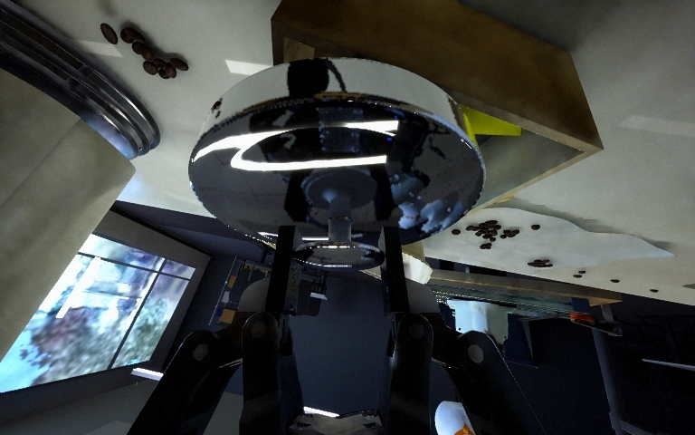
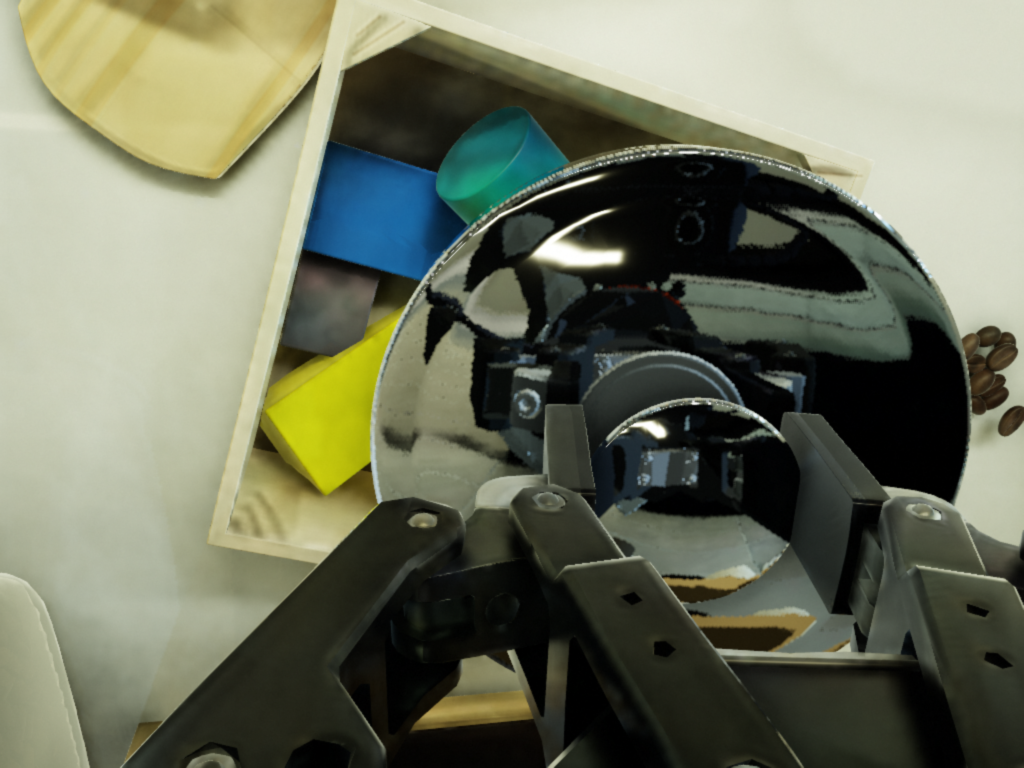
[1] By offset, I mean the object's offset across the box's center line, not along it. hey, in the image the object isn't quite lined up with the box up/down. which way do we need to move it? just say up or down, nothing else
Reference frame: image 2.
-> up

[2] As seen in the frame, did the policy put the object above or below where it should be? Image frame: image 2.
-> Below

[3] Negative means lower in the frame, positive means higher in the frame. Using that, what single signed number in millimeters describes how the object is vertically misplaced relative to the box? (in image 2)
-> -16.0 mm

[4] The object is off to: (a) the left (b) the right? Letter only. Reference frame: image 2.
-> b

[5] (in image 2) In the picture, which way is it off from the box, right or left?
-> right

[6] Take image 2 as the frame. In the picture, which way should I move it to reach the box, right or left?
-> left

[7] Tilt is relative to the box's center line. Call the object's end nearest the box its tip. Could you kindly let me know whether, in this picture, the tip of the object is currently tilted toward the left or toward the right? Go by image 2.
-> The tip is tilted toward the right.

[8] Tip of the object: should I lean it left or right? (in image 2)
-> Left.

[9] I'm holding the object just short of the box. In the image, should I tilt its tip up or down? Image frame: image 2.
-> Down

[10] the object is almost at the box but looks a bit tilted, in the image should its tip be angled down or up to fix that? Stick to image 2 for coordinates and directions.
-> its tip should be angled down.

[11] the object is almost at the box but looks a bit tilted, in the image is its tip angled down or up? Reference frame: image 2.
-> its tip is angled up.
